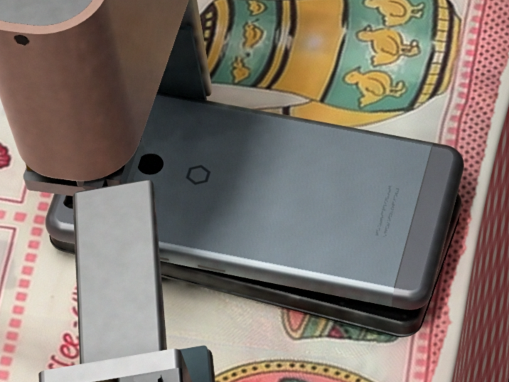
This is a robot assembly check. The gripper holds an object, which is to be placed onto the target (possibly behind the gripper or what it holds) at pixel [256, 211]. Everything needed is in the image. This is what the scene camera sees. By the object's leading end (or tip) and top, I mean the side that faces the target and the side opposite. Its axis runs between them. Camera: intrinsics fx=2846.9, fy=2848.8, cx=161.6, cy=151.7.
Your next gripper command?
Tilt the object's top 5° further from the camera, pivoting on its leading end. Turn it 3° clockwise, as seen from its top. Move the object 1 mm to the right and 1 mm nearer to the camera. Then push it straight on.
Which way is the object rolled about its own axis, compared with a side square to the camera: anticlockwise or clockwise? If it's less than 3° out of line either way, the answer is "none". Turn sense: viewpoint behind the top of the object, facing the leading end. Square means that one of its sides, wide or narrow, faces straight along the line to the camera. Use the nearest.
Clockwise
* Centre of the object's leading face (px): (255, 195)
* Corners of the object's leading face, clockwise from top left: (95, 84), (467, 154), (426, 314), (40, 237)
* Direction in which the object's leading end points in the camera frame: [0.05, 0.60, 0.80]
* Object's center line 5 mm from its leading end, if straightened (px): (255, 187)
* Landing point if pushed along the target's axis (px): (255, 210)
